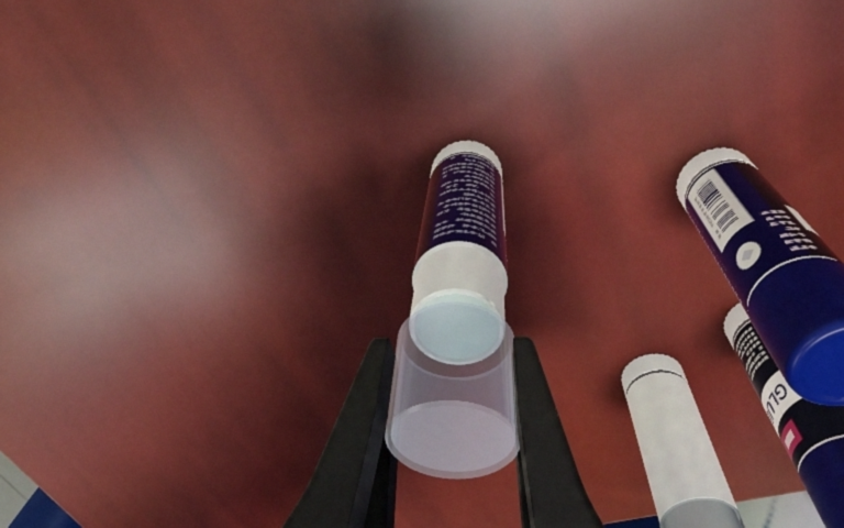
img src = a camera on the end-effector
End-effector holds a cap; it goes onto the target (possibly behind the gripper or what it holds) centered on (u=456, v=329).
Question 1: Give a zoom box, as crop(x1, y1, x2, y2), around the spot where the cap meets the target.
crop(290, 190, 570, 470)
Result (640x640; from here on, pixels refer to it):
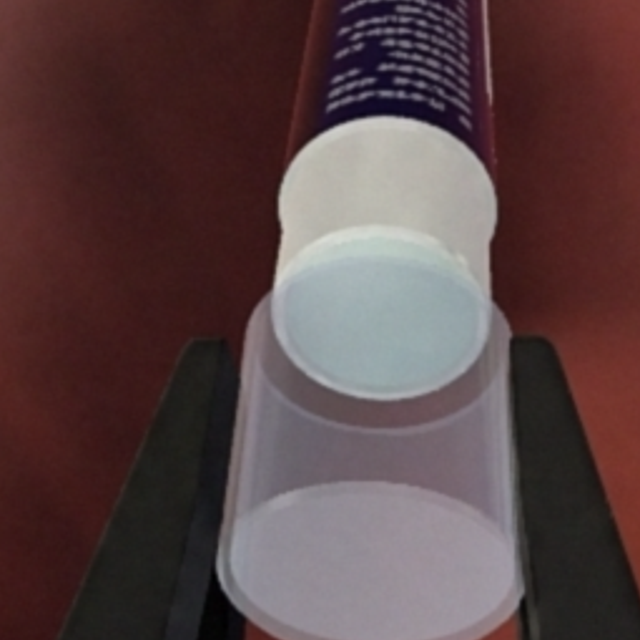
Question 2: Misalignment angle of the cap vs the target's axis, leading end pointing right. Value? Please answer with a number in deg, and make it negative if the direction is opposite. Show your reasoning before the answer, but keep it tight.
Leading end at (378, 350)
20 mm back along its center line: (372, 532)
If it were straight, that would be at (368, 508)
The difference has a component of 5.7 px right
At about 12.17 px/mm, that's 5.7 / 12.17 = 0.5 mm
Its rear end leans asin(0.5 / 20) = 1° that way, so its leading end points left
Answer: -1
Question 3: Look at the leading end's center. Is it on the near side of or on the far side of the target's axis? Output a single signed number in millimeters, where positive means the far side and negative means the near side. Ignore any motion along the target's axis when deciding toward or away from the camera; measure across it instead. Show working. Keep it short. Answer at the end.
Leading end at (378, 350), target at (380, 318)
Gap along the axis ≈ 10.5 mm
Pushed straight on, it lands at (382, 282)
Its miss has a component of 36.4 px to the near side
Scale that way ≈ 7.91 px/mm
Offset = 36.4 / 7.91 = 4.6 mm
Answer: -4.6
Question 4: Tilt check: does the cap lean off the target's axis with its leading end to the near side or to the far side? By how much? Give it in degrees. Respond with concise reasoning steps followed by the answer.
If it were straight, the cap would be seen about 40° from end-on
It's seen about 48° from end-on
Its rear end leans 48 - 40 = 8° to the far side, so its leading end points to the near side
Answer: 8° to the near side
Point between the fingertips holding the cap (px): (371, 360)
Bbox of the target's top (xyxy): [271, 227, 491, 402]
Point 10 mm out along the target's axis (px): (376, 383)
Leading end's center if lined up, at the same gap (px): (375, 387)
